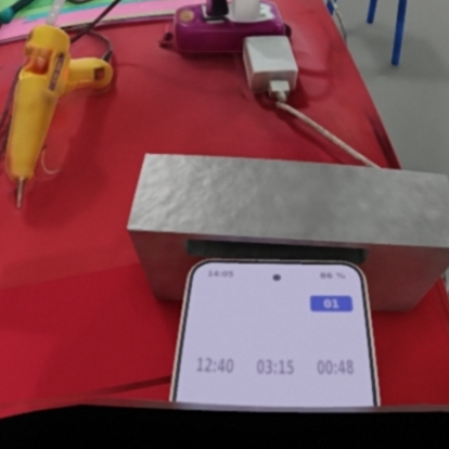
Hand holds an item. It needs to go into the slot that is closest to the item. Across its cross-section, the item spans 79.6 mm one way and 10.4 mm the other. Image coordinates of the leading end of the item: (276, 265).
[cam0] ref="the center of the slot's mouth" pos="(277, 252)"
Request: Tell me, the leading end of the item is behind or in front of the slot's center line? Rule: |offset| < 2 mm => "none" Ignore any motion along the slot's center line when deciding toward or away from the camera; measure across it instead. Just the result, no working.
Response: Behind
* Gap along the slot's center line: 0.0047 m
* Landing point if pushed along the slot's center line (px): (277, 256)
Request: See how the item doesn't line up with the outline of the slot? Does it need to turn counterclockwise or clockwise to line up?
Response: clockwise
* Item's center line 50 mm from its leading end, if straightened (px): (275, 371)
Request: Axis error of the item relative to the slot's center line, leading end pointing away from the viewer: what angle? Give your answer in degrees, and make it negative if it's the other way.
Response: 8.5
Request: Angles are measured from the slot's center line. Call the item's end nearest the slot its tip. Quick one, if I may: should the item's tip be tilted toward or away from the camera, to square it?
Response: Toward
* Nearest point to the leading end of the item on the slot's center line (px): (277, 261)
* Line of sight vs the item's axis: 53.1°
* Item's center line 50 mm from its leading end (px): (275, 365)
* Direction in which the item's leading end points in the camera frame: [0.01, -0.76, 0.64]
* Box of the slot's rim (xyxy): [183, 238, 371, 264]
